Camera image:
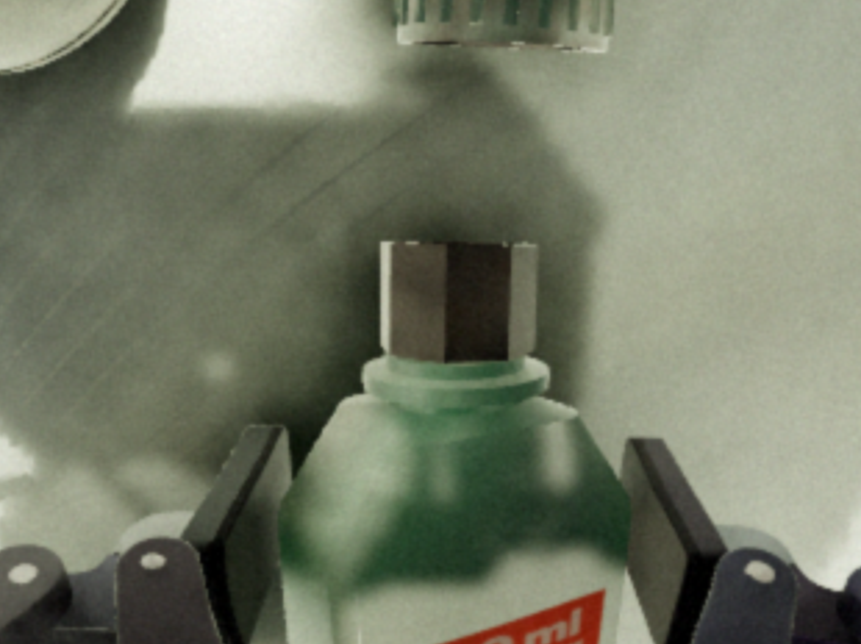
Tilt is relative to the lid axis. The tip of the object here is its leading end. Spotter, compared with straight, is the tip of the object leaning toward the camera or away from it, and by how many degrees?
Away from the camera, 14°
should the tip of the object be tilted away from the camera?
no
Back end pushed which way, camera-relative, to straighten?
Away from the camera.
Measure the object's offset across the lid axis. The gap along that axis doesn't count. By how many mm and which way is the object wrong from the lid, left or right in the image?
5.1 mm left
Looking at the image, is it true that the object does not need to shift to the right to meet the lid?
No
